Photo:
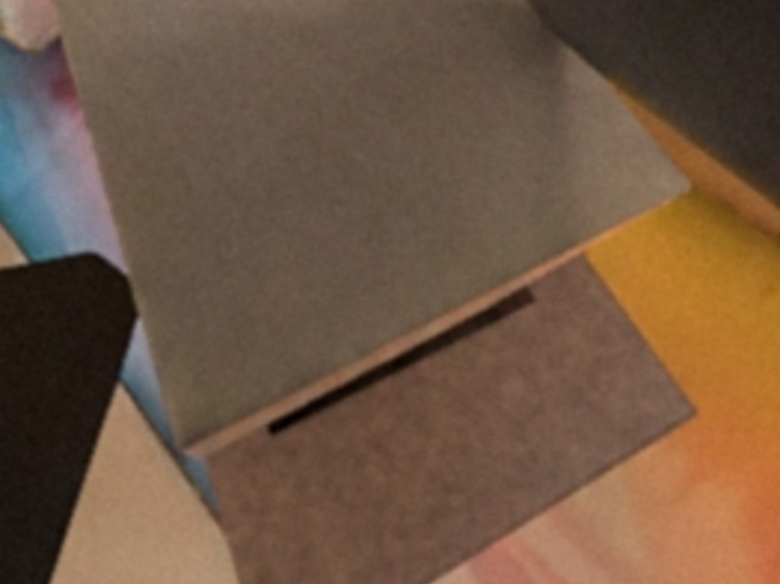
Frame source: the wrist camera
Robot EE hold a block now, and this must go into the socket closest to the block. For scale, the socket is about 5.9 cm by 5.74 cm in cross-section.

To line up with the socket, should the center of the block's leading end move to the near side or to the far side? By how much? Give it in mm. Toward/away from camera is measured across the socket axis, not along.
Far side, 5 mm
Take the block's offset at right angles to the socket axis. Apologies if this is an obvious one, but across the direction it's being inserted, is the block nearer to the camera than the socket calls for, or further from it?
nearer
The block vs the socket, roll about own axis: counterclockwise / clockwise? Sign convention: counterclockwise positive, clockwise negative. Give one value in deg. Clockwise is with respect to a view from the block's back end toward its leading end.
+1.4
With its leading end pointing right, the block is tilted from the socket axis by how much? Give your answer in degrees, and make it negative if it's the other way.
-7.7
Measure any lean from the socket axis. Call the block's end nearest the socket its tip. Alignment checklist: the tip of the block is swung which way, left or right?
left
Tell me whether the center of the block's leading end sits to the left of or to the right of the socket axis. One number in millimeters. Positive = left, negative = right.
+12
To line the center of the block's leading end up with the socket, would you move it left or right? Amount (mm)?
Right, 12 mm
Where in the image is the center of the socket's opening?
(348, 232)
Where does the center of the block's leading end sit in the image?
(290, 233)
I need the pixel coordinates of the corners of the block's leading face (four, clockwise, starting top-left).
(106, 159), (353, 83), (482, 309), (194, 461)
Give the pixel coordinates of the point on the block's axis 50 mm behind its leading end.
(336, 101)
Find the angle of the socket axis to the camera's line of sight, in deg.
21.1°
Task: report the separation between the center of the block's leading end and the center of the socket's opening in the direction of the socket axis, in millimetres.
10 mm
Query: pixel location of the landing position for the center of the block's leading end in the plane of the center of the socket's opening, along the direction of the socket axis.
(291, 250)
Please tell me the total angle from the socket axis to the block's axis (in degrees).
7.8°
